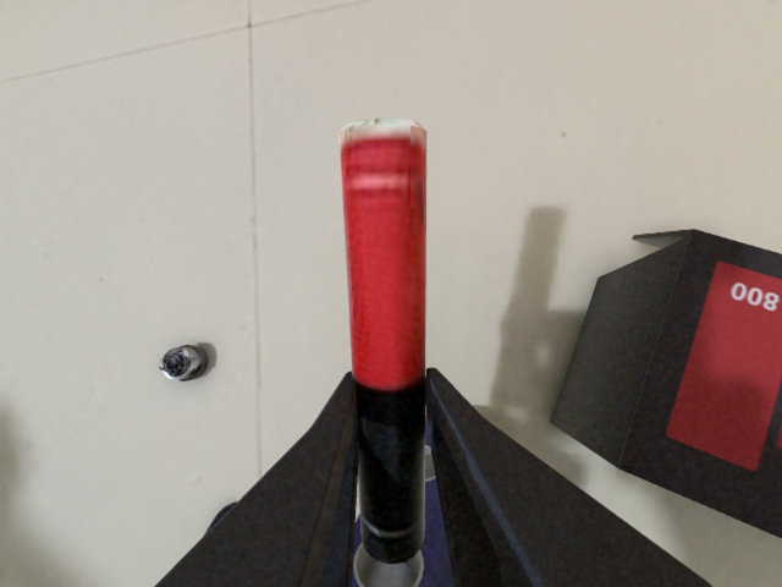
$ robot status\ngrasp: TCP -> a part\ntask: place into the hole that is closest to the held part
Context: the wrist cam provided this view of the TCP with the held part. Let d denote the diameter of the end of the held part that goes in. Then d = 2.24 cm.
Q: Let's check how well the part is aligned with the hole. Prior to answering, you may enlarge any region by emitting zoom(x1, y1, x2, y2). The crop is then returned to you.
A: zoom(170, 197, 560, 587)
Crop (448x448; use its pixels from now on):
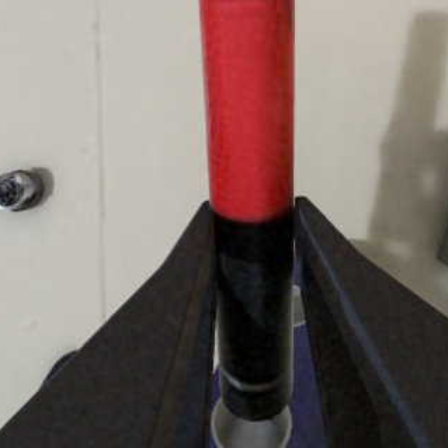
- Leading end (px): (256, 388)
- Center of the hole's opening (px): (251, 419)
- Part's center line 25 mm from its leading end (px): (254, 322)
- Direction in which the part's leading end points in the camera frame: [0.02, 0.97, 0.26]
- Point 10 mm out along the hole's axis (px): (251, 395)
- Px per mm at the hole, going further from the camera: 3.2
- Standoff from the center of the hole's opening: 15.1 mm
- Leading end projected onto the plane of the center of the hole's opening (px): (256, 425)
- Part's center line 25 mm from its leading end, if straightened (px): (256, 322)
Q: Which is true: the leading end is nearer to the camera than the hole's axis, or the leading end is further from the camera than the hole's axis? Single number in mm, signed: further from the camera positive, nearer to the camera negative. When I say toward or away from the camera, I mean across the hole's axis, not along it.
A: -1.9
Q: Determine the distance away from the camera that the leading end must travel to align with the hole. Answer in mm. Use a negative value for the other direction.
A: +1.9
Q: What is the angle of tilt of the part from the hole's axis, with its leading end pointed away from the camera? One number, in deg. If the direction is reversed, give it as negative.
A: -1
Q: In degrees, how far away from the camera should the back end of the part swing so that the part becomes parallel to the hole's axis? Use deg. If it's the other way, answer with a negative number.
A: -1
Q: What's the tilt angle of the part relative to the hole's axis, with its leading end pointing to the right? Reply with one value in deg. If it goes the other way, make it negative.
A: +1
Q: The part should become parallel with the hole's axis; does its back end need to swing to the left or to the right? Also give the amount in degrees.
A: 1 degree right
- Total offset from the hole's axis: 2.5 mm
